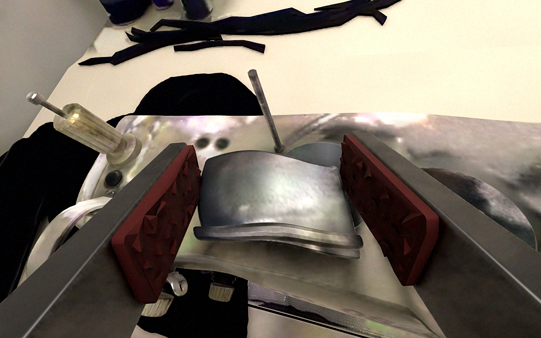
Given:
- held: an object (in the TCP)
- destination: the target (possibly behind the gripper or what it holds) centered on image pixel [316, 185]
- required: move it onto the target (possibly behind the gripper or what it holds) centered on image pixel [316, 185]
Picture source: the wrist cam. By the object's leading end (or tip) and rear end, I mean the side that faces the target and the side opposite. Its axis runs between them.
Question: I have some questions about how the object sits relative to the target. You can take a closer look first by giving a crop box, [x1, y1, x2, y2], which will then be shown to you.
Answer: [100, 8, 430, 338]
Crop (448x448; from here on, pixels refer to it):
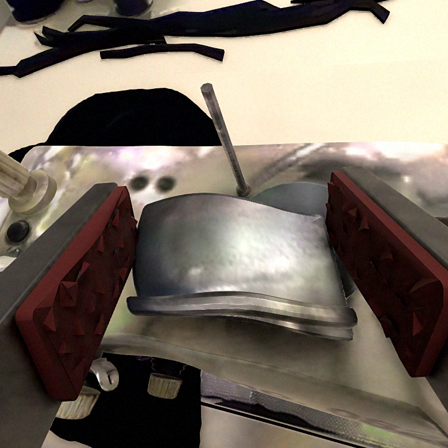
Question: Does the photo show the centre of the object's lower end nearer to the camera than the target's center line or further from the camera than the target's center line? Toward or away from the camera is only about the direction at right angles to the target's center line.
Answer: Nearer
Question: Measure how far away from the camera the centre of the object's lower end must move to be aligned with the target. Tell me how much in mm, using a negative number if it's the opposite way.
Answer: +3
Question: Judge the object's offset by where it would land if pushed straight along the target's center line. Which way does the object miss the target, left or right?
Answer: left
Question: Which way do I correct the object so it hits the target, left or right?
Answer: right
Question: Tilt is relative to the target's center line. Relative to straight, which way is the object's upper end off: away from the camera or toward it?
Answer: Its upper end is off away from the camera.
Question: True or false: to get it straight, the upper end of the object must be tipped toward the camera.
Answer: True
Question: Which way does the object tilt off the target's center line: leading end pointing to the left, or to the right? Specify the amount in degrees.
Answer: Left, 12 deg
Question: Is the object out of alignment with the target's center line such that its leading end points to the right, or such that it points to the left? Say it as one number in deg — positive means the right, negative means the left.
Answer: -12
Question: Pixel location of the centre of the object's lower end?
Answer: (237,256)
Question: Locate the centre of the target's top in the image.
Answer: (294,240)
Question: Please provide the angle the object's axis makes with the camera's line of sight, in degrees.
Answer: 22 deg
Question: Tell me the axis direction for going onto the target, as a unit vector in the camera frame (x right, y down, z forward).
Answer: [0.23, 0.39, 0.89]
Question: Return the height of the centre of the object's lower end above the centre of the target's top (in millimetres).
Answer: 14 mm
